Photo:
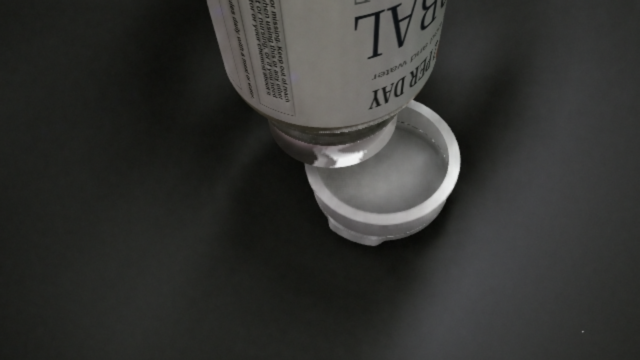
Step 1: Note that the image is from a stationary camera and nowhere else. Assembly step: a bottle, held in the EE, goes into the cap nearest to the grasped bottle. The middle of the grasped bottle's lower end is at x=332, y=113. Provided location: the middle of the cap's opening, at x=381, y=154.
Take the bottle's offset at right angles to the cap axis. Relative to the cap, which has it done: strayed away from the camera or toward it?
away
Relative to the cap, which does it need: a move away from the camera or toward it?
toward
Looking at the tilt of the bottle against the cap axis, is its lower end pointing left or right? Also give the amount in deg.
Left, 1°
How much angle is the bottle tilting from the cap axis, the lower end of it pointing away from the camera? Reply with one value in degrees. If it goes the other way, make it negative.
-1
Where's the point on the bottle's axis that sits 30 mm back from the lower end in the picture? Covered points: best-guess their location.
x=328, y=31
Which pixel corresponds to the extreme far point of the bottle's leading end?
x=333, y=65
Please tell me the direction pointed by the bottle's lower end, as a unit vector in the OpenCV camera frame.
[0.05, 0.52, 0.85]
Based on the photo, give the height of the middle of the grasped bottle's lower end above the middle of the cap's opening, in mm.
2 mm
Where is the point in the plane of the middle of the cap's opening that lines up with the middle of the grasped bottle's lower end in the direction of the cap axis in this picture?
x=332, y=119
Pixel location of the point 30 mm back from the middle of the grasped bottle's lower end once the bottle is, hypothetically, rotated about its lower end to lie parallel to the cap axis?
x=326, y=33
